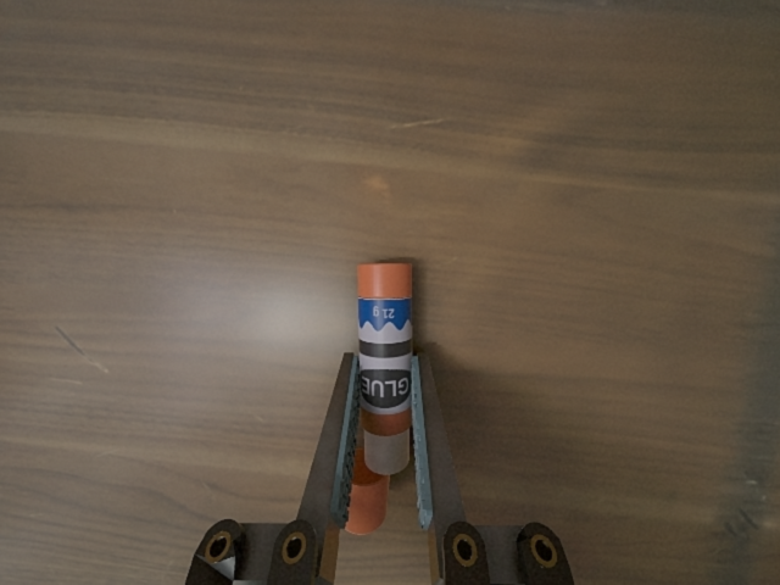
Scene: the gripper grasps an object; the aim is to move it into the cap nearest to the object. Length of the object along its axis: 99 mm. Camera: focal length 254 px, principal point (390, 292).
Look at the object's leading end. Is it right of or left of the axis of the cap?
Right
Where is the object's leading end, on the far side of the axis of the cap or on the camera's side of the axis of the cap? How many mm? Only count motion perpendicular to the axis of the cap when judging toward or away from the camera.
Far side, 2 mm
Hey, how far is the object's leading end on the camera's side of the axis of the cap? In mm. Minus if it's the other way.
-2
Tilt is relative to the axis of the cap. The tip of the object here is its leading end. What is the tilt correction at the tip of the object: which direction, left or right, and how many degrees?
Left, 5°
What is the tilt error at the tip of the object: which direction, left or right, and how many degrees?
Right, 5°
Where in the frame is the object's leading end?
(386, 457)
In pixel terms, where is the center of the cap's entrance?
(364, 464)
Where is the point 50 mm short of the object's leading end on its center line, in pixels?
(385, 362)
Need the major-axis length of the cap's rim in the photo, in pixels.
46 px
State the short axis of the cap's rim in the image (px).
34 px
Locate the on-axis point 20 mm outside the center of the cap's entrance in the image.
(367, 427)
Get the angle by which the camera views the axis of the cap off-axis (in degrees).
52°
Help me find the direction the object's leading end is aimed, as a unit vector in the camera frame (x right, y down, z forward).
[0.01, 1.00, 0.08]
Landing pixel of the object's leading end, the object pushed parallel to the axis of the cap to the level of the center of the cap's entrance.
(386, 463)
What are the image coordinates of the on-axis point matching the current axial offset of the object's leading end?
(365, 458)
